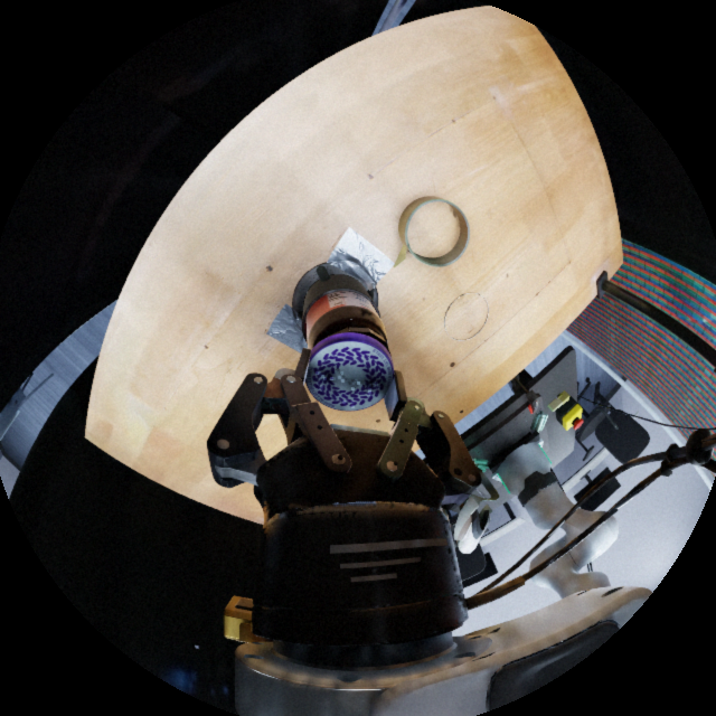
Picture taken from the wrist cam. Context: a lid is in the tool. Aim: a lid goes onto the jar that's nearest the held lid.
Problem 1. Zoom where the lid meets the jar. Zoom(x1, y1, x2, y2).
zoom(230, 250, 420, 440)
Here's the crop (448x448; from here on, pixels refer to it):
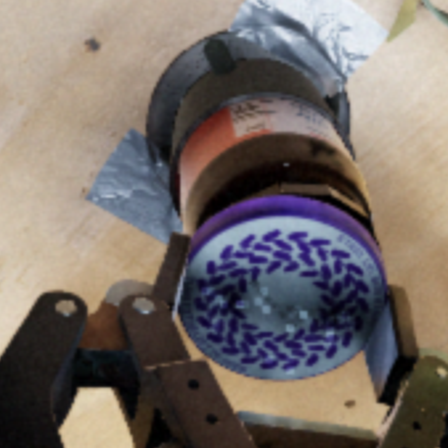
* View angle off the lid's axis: 36°
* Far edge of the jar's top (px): (312, 337)
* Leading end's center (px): (281, 288)
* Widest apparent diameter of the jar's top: 181 px
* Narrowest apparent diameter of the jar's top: 145 px
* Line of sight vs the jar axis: 36°
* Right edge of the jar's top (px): (381, 247)
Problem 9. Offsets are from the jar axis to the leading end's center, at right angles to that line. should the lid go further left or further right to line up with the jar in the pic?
further right
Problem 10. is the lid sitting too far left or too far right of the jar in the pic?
too far left
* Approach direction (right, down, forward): [-0.19, -0.54, 0.82]
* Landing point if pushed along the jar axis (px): (277, 274)
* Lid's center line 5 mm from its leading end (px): (281, 298)
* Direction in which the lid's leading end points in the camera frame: [-0.05, -0.54, 0.84]
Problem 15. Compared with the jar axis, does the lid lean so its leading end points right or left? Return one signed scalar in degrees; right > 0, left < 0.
8
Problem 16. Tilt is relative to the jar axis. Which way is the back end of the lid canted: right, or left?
It's canted left.
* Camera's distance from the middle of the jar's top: 20.2 cm
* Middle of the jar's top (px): (294, 272)
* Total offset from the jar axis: 6 mm
